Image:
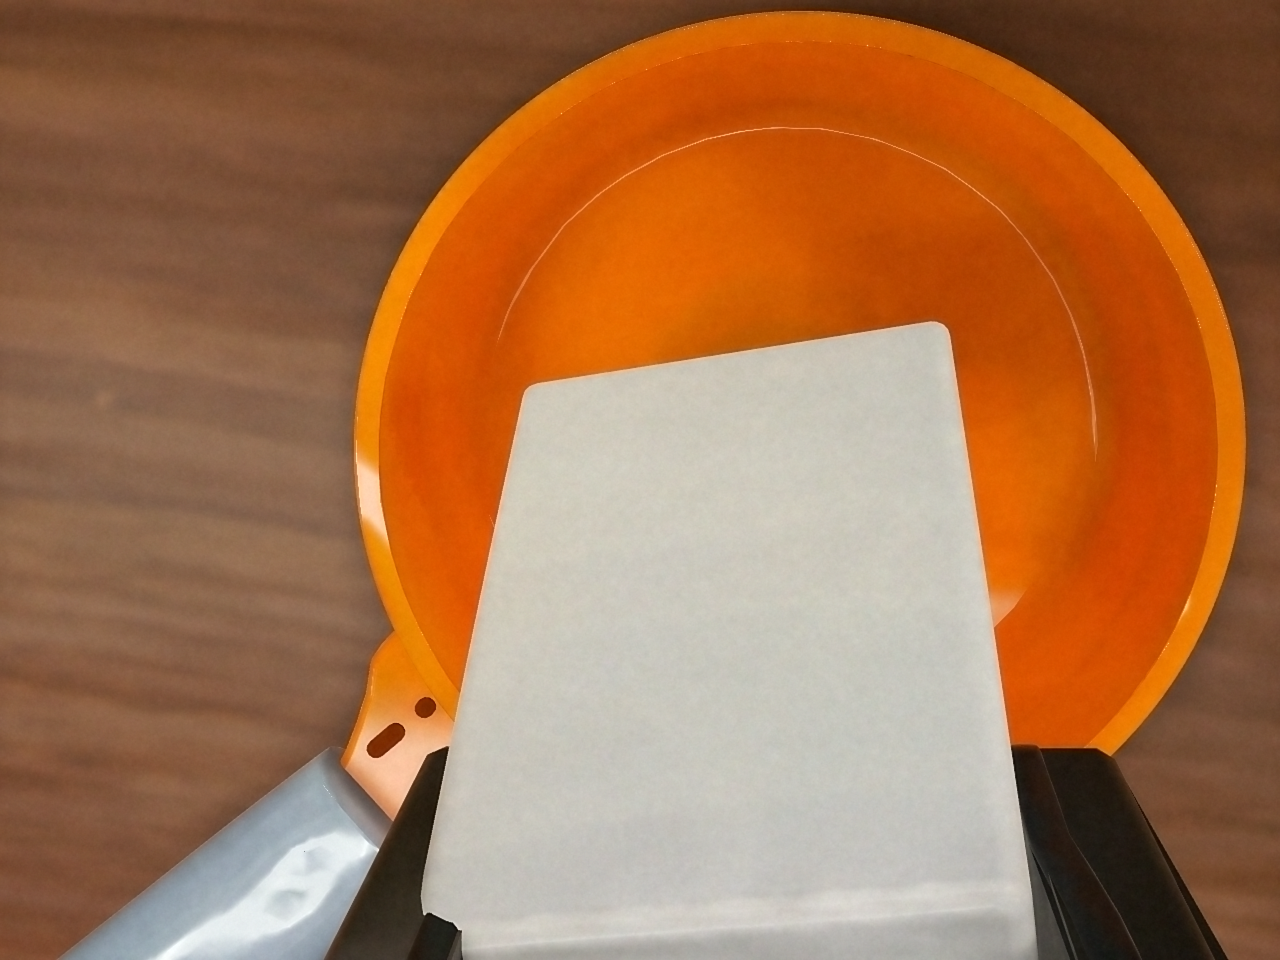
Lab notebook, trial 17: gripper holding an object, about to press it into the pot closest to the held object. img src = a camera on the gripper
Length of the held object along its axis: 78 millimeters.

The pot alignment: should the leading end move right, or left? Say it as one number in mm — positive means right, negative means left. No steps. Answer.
2.0
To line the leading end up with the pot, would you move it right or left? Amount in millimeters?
Right, 2.0 mm
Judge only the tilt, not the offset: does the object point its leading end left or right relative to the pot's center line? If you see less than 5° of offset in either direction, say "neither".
neither
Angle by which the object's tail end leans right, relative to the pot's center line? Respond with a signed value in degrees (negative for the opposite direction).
1
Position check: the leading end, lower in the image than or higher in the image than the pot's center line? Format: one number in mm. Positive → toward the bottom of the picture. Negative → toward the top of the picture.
0.7
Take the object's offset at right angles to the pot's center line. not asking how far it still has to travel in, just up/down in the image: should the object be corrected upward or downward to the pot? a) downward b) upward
b
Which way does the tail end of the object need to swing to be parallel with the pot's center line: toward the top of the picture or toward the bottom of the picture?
Up
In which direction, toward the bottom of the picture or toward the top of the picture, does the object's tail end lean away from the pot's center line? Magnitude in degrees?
Down, 18°
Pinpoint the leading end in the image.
(763, 527)
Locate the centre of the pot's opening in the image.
(785, 476)
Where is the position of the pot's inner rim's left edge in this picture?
(381, 468)
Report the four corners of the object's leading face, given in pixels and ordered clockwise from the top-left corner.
(522, 379), (946, 310), (984, 662), (614, 704)
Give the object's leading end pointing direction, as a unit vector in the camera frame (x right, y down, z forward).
[0.09, -0.49, 0.86]
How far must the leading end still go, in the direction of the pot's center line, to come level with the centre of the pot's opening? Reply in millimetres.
Hard to tell when looking along the axis: probably 15 to 30 mm. A look from the side would settle it.
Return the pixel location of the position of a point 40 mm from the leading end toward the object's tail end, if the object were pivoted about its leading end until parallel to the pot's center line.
(756, 694)
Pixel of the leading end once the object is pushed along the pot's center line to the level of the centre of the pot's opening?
(765, 483)
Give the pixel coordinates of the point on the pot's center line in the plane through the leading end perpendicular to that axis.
(786, 519)
